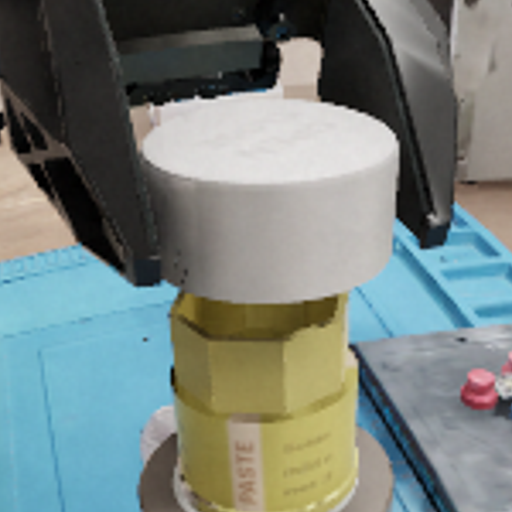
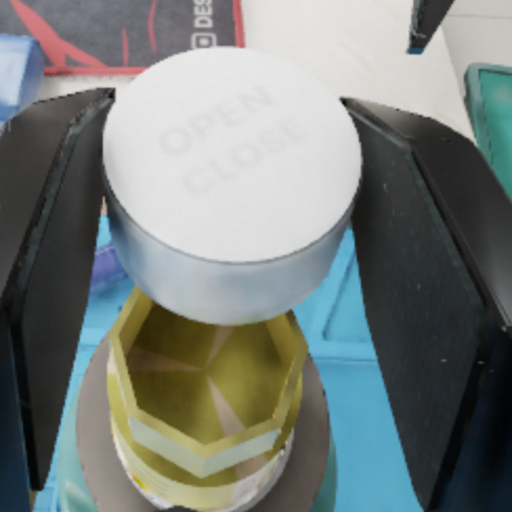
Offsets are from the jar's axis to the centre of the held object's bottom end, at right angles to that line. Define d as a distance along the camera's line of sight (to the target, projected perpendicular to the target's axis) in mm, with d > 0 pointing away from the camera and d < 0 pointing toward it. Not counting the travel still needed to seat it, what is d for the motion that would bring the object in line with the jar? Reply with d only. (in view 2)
-14
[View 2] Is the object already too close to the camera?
No
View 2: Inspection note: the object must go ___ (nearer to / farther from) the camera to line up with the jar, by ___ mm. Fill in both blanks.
Nearer to, 14 mm
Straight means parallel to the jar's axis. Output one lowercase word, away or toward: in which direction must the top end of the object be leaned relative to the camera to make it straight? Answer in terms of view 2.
toward
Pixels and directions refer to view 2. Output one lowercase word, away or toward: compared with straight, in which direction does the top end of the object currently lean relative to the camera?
away
